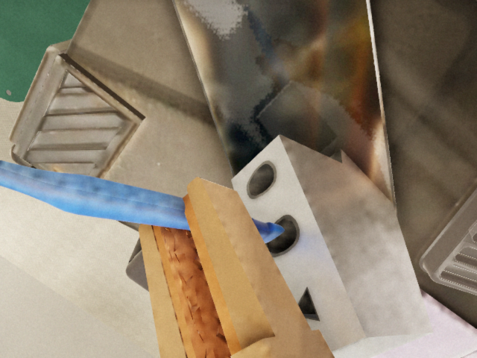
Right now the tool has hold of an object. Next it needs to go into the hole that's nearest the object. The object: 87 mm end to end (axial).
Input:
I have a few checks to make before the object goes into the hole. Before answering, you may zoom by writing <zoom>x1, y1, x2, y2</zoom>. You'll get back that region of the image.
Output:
<zoom>230, 200, 330, 300</zoom>
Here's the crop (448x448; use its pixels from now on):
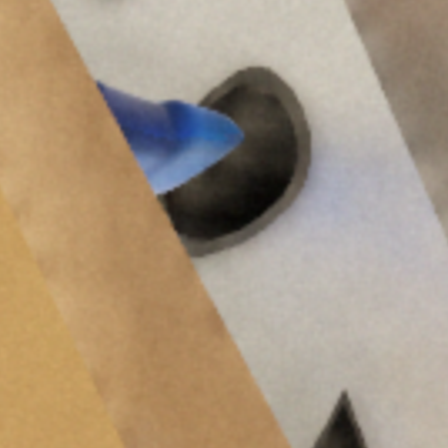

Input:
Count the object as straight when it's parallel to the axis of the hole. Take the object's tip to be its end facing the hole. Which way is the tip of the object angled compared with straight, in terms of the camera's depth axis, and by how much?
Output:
Away from the camera, 11.7°

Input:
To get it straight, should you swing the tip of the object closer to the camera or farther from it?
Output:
closer

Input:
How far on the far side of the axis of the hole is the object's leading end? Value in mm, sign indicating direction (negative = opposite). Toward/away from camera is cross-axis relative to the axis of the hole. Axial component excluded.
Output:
0.5

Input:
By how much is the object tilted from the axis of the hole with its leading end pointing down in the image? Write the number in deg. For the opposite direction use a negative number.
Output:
-0.2

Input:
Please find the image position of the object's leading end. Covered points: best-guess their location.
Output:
[204, 158]

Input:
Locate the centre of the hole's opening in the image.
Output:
[226, 164]

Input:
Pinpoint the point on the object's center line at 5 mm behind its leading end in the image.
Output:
[166, 151]

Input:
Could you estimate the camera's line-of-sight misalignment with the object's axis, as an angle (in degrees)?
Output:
31.5

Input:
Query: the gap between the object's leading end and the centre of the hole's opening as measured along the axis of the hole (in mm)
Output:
1.9

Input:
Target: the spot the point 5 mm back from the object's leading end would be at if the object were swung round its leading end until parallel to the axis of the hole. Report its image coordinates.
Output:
[155, 148]

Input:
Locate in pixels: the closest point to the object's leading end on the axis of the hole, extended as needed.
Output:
[209, 161]
